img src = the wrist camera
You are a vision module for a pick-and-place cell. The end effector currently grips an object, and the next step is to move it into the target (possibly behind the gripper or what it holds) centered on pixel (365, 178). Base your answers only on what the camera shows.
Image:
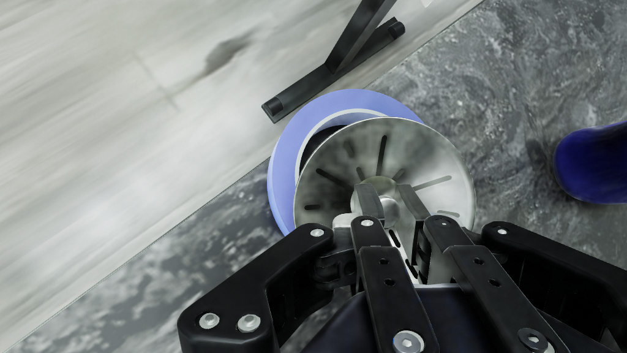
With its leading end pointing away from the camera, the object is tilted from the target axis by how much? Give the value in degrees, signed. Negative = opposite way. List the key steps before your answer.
Leading end at (377, 202)
20 mm back along its center line: (386, 211)
If it were straight, that would be at (396, 199)
The difference has a component of 11.1 px towards the camera
At about 2.01 px/mm, that's 11.1 / 2.01 = 5.5 mm
Its rear end leans asin(5.5 / 20) = 16° that way, so its leading end points away from the camera
=> +16
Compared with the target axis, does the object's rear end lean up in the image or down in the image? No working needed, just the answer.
Down
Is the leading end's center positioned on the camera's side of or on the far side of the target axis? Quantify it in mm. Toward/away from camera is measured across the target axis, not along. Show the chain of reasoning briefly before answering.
Leading end at (377, 202), target at (365, 178)
Gap along the axis ≈ 16.9 mm
Pushed straight in, it lands at (364, 204)
Its miss has a component of 8.1 px towards the camera
Scale that way ≈ 1.66 px/mm
Offset = 8.1 / 1.66 = 4.9 mm
=> 4.9 mm to the camera's side
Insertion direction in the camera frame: [-0.25, 0.15, 0.96]
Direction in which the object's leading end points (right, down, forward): [-0.03, -0.12, 0.99]
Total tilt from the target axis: 20°
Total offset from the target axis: 15.0 mm
